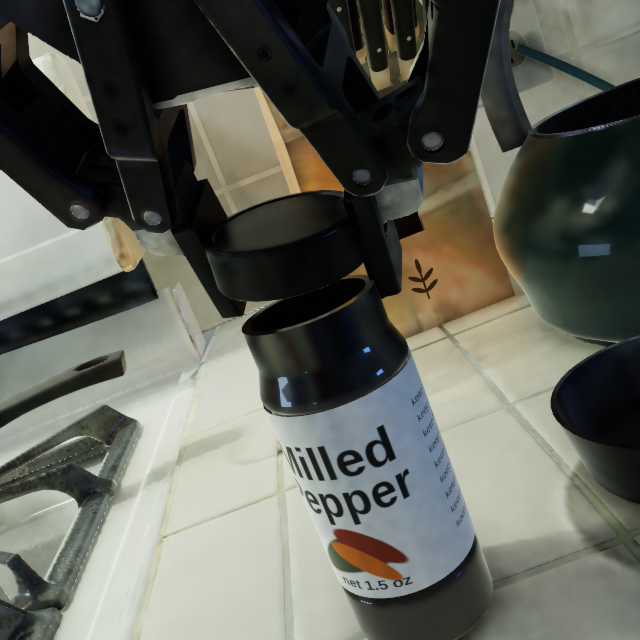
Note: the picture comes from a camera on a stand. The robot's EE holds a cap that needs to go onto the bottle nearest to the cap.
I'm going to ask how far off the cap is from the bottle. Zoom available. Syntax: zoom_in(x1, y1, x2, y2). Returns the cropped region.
zoom_in(150, 110, 440, 400)
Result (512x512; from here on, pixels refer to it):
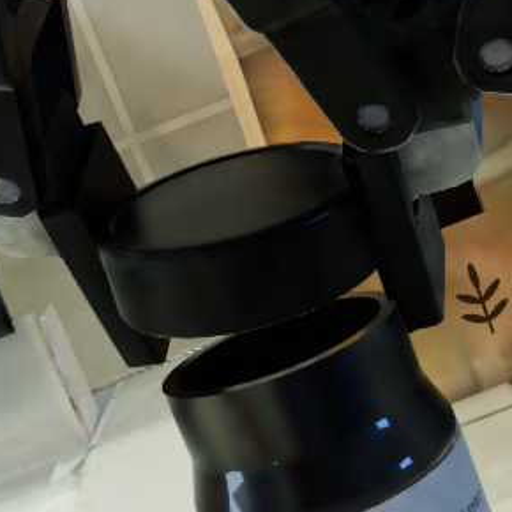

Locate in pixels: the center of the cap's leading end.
x=254, y=273

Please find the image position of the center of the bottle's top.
x=277, y=341

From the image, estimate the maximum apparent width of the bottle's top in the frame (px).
252

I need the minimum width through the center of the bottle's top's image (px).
61

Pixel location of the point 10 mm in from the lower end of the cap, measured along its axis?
x=237, y=215

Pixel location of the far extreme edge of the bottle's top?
x=267, y=316

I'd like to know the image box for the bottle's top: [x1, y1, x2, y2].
[160, 290, 396, 398]

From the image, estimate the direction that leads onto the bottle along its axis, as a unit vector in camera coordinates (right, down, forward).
[0.35, 0.90, 0.27]

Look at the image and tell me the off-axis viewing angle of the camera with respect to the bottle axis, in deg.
76

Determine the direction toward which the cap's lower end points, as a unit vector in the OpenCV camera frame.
[0.24, 0.87, 0.44]

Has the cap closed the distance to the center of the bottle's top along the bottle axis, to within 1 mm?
No

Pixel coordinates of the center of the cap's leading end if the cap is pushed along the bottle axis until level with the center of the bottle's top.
x=278, y=333

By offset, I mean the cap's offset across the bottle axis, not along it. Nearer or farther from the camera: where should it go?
nearer

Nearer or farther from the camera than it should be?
farther

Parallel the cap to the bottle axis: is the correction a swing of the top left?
Yes

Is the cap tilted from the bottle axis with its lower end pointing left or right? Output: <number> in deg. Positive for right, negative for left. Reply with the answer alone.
-6

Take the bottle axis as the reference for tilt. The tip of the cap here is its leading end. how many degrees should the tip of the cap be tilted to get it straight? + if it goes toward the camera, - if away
+11°

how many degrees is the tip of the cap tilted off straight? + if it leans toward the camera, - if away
-11°
